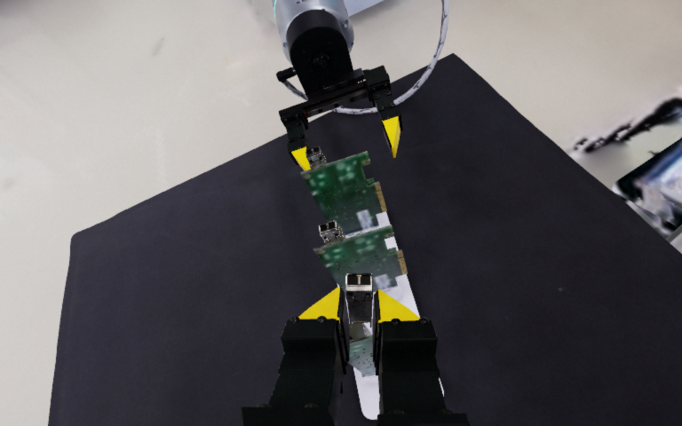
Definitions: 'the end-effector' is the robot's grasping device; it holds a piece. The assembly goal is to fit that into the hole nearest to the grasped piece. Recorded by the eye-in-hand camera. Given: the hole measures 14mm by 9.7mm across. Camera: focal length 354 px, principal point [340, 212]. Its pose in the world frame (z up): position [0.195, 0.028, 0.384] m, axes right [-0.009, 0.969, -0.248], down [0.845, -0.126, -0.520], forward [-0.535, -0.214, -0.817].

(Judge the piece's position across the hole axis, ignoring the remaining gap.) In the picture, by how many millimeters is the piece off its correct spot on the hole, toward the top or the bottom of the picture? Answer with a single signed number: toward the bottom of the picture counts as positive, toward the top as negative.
-3.3 mm
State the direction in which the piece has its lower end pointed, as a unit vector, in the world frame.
[0.09, -0.19, -0.98]
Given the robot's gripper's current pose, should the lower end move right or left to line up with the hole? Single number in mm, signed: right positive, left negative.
-7.3
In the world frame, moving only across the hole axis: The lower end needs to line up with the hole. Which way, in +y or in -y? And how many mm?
-y, 7.2 mm
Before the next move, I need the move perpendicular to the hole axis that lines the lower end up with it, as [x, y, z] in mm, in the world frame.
[3.3, -7.2, 0.0]
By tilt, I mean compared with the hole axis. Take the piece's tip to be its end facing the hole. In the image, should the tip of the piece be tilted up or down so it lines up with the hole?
up
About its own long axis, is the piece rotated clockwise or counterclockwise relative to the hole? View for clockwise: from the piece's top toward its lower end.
clockwise
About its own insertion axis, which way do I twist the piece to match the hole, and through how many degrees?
Counterclockwise, through 12 degrees.
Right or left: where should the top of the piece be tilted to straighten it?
left
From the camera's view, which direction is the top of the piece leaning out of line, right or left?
Right
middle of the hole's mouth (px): [352, 331]
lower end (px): [360, 321]
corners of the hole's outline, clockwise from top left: [341, 326], [361, 320], [364, 335], [344, 341]
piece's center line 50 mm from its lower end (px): [359, 286]
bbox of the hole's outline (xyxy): [341, 320, 364, 341]
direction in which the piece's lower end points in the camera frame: [0.06, 0.61, 0.79]
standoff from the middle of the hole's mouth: 9.1 mm
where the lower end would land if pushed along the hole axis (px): [363, 325]
